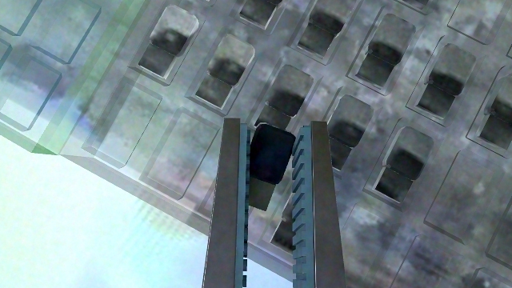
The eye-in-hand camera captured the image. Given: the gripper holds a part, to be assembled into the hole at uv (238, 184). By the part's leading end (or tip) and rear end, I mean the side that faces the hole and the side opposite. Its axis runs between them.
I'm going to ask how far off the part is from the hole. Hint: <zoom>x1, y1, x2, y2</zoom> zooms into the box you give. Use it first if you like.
<zoom>140, 48, 380, 288</zoom>
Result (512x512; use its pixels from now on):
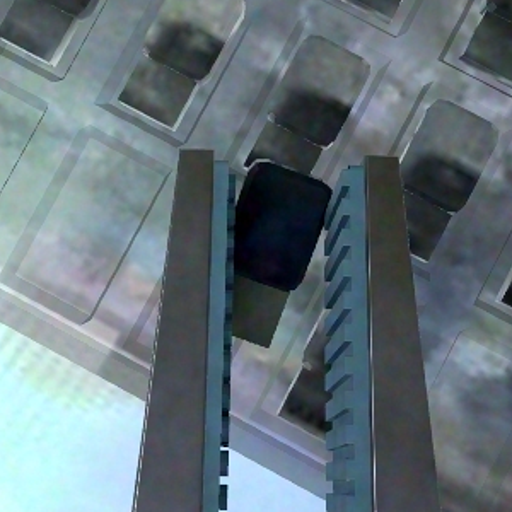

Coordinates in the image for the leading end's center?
(263, 248)

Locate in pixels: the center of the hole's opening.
(210, 291)

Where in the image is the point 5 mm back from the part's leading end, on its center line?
(264, 254)

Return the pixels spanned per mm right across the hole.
5.3

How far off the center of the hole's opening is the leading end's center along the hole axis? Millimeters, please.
Hard to tell when looking along the axis: roughly 6 to 23 mm. A look from the side would settle it.

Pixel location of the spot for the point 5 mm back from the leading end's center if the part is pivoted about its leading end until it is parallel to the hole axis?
(263, 247)

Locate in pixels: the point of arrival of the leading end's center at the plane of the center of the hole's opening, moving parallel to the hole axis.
(264, 250)

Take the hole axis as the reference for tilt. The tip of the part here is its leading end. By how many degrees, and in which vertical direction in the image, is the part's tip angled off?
13° up

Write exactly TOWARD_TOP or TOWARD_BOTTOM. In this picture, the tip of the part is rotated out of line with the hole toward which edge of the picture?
TOWARD_TOP

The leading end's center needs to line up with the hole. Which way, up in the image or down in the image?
down

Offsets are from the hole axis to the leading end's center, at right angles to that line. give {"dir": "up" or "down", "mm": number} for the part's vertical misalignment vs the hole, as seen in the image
{"dir": "up", "mm": 7.8}

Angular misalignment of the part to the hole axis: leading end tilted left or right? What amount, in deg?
left, 2 deg

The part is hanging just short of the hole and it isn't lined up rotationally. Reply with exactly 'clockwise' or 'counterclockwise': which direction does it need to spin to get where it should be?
clockwise

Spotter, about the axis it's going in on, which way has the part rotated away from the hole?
Counterclockwise

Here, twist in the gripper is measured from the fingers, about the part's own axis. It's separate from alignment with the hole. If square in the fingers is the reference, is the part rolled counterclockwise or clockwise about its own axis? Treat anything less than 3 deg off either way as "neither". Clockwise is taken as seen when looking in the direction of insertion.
clockwise

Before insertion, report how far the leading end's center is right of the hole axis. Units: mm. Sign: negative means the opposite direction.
10.2
